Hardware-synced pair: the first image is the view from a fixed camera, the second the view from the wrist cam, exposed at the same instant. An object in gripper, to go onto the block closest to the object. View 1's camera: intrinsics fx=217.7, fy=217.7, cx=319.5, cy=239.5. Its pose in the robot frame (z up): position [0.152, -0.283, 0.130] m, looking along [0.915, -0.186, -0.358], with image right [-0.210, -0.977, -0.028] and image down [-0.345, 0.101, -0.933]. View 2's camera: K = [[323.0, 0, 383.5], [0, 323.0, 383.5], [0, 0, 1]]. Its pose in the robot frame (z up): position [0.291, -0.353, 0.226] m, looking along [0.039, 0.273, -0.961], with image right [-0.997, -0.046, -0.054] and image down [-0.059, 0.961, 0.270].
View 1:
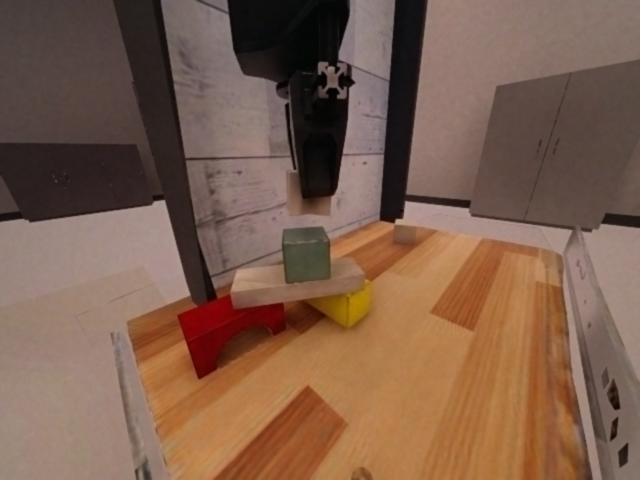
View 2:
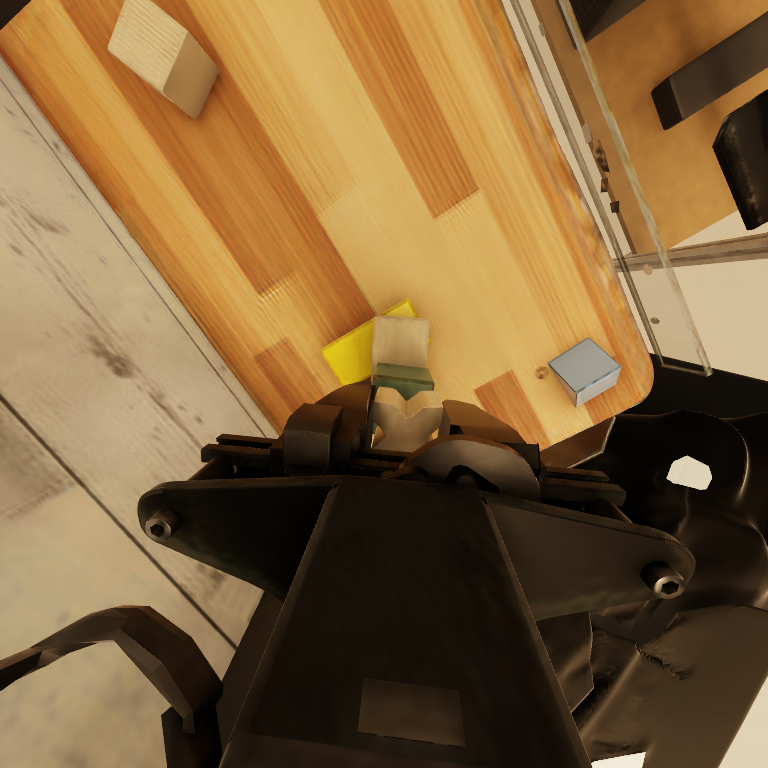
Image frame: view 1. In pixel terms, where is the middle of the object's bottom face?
[307, 211]

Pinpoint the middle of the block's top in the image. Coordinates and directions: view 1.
[304, 233]

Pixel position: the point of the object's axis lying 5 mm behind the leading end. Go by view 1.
[307, 203]

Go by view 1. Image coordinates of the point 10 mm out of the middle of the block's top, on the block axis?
[303, 218]

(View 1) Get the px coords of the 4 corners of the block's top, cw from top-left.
[282, 228], [323, 225], [330, 239], [281, 243]

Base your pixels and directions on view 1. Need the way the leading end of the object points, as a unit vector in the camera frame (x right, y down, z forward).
[-0.03, 0.94, 0.34]

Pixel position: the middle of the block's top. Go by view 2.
[399, 409]

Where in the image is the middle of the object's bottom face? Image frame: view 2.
[405, 416]

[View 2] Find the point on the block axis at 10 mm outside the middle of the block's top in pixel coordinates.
[399, 416]

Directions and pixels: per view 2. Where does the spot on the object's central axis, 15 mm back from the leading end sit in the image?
[405, 428]

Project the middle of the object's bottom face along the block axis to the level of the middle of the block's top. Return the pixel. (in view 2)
[404, 404]

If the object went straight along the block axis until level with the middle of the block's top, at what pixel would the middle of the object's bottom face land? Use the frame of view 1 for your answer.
[308, 234]

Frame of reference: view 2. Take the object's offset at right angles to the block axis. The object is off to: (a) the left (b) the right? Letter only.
b

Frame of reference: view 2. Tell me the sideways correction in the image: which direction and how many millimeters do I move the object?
Left, 2.3 mm

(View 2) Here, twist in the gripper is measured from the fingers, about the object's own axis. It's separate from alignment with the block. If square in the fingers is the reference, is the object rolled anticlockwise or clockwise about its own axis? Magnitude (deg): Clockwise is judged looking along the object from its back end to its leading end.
0.1° clockwise

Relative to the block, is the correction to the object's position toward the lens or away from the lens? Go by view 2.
Away from the lens

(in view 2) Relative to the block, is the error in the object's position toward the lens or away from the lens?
Toward the lens

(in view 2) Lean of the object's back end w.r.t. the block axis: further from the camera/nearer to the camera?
Nearer

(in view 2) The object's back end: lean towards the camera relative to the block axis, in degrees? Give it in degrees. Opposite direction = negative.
3.8

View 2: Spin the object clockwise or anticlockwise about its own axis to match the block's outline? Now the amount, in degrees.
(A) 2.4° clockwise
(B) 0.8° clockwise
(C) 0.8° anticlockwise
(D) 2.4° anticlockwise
A

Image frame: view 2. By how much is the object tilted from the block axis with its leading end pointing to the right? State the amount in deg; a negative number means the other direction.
0.4
